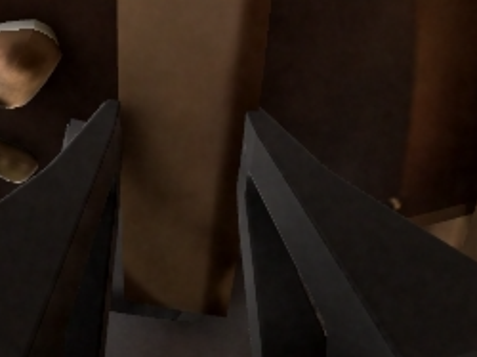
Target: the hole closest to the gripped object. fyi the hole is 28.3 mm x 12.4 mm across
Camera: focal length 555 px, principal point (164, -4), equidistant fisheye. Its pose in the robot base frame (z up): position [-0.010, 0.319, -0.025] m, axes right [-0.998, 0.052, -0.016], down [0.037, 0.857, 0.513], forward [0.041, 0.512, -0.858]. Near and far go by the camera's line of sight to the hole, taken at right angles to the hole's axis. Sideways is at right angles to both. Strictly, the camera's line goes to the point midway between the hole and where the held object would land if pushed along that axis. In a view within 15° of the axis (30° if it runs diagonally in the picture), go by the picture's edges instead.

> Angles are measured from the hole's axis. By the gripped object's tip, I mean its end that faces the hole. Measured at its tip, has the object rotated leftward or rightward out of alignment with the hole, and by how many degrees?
Rightward, 17°
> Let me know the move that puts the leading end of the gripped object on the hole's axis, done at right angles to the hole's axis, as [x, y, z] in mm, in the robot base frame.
[5.2, -1.8, -0.7]
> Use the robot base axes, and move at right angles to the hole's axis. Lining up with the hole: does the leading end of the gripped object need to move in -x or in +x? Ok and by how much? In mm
+x, 5.2 mm
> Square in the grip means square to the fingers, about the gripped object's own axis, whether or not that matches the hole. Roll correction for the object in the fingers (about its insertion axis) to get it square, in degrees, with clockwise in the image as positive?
-12°
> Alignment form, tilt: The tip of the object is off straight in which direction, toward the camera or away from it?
The tip is off straight by 2° toward the camera.
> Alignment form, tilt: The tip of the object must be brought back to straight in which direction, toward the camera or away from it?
The tip must be brought back 2° away from the camera.
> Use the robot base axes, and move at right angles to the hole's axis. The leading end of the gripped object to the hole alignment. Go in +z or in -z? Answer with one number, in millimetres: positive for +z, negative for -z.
-0.7
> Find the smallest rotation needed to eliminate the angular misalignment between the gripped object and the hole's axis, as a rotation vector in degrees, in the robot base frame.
[-9, 3, -15]
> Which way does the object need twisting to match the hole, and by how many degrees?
Counterclockwise, 14°
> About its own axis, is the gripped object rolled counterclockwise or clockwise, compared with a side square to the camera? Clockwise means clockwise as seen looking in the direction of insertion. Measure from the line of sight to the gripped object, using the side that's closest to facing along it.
clockwise
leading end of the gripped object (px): (179, 293)
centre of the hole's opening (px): (153, 298)
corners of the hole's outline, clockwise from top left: (104, 271), (201, 285), (203, 323), (101, 310)
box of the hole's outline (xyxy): [101, 271, 203, 323]
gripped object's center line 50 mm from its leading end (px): (188, 150)
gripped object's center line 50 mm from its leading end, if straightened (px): (250, 182)
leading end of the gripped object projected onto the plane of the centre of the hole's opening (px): (172, 302)
